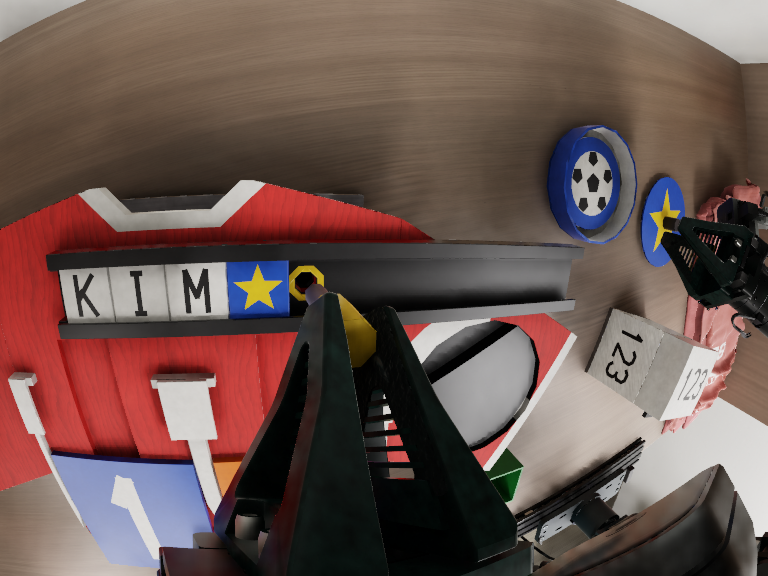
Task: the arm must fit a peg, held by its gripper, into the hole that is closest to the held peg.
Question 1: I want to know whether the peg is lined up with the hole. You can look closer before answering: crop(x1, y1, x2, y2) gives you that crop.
crop(260, 230, 360, 330)
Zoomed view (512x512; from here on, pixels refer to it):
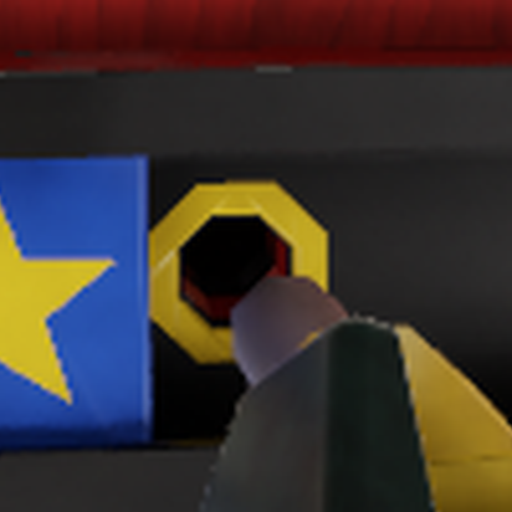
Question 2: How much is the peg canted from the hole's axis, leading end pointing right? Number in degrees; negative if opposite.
-3
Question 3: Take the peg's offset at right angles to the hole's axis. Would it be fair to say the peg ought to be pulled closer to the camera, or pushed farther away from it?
pushed
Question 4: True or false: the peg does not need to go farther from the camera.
False
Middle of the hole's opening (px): [236, 273]
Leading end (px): [279, 318]
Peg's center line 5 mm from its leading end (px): [290, 335]
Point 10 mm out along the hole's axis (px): [248, 302]
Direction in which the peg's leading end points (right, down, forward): [-0.36, -0.27, 0.89]
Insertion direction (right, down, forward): [-0.30, -0.28, 0.91]
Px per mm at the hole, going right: 10.2
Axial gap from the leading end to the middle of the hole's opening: 27.6 mm
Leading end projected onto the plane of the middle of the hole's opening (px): [242, 235]
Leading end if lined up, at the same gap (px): [272, 361]
